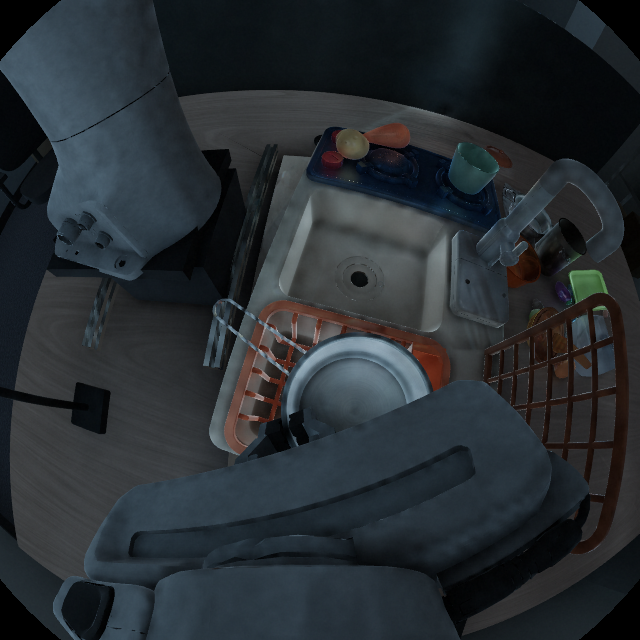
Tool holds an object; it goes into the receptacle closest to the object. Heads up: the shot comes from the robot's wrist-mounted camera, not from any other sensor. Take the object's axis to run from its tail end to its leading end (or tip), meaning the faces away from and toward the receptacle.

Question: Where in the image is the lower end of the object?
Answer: (354, 410)

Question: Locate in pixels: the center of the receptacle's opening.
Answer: (346, 396)

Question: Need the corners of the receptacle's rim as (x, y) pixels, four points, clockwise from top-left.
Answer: (271, 304), (446, 348), (421, 484), (229, 442)

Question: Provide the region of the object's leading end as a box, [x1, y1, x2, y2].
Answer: [293, 353, 411, 470]

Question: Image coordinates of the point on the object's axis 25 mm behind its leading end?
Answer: (361, 408)

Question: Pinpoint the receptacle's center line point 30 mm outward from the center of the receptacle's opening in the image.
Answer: (353, 393)

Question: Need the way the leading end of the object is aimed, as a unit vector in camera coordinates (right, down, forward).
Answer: [-0.04, 0.37, 0.93]

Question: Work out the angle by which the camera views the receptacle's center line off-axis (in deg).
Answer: 9°

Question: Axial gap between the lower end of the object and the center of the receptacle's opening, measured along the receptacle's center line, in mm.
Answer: Hard to tell when looking along the axis: probably 0 to 16 mm. A look from the side would help.

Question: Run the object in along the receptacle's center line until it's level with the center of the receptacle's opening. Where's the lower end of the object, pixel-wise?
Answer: (353, 411)

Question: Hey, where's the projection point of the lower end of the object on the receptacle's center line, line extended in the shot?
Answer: (347, 396)

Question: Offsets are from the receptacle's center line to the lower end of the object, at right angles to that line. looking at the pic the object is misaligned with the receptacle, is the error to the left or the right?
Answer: to the right

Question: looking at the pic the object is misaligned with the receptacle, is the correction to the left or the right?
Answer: to the left

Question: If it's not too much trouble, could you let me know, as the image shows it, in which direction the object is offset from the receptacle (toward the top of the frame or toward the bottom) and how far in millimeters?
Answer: Toward the bottom of the frame, 10.8 mm

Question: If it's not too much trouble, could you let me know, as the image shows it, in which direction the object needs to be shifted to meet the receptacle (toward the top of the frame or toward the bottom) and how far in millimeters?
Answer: Toward the top of the frame, 10.8 mm
